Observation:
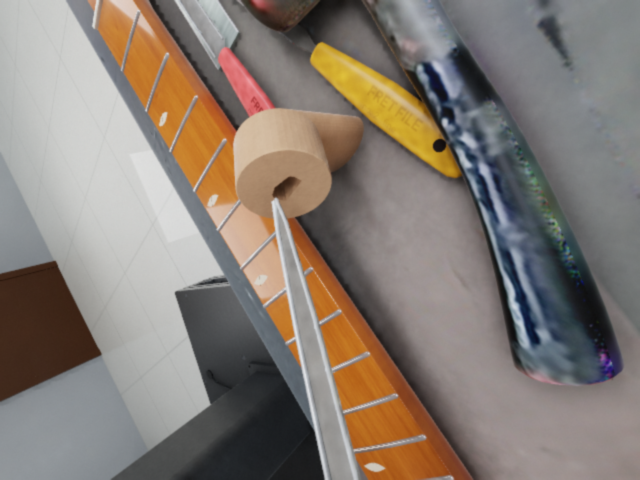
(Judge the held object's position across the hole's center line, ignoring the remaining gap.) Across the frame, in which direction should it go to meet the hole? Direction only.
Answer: right
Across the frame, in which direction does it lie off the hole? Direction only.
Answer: left
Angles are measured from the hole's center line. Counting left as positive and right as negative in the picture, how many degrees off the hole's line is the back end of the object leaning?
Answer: -3.9°
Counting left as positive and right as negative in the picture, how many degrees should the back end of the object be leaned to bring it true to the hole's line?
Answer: 3.9°
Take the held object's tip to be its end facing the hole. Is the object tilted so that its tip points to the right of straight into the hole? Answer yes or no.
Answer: no
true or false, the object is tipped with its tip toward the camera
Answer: true
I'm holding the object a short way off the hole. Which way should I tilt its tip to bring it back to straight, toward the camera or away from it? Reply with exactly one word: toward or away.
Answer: away
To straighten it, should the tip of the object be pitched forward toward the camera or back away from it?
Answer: The tip should be pitched back away from the camera.
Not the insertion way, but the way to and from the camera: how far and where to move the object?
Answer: 4.0 mm farther from the camera
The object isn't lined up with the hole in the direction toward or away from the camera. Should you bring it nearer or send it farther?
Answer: Farther
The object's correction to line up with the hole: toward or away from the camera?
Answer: Away
